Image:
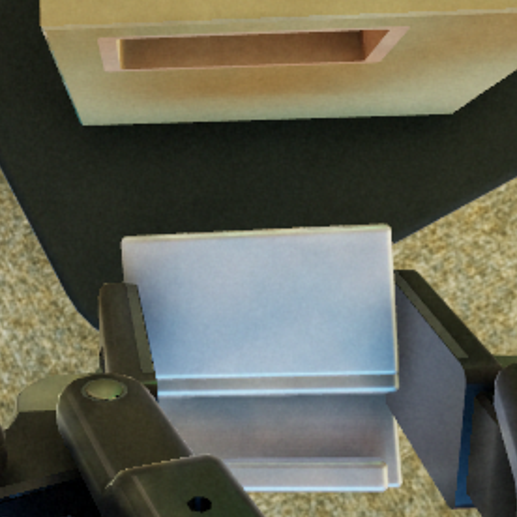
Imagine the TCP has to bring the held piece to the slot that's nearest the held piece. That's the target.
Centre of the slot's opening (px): [246, 50]
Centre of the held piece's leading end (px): [254, 233]
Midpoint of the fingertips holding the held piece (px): [254, 322]
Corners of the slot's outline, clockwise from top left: [115, 39], [390, 29], [364, 61], [120, 69]
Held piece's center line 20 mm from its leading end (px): [261, 354]
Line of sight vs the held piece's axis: 85.5°
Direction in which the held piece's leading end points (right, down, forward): [-0.03, -0.98, 0.17]
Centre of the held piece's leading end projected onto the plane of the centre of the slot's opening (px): [245, 56]
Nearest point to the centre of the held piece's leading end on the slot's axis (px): [254, 232]

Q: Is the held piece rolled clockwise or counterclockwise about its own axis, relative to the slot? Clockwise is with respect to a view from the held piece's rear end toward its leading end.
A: Counterclockwise

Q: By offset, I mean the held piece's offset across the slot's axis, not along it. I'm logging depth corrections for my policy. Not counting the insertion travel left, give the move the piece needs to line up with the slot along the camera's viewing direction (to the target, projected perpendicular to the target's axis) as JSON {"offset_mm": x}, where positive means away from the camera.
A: {"offset_mm": -4}

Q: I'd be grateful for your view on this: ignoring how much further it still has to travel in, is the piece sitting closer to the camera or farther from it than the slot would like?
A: farther

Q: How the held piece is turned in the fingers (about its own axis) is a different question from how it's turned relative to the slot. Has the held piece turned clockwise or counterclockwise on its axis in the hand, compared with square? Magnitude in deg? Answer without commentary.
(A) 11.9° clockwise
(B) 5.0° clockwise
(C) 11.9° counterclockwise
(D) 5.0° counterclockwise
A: C

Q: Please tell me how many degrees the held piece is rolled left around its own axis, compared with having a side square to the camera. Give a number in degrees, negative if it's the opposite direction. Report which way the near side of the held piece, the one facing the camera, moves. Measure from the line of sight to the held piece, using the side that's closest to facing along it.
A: 1.6
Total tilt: 0.8°
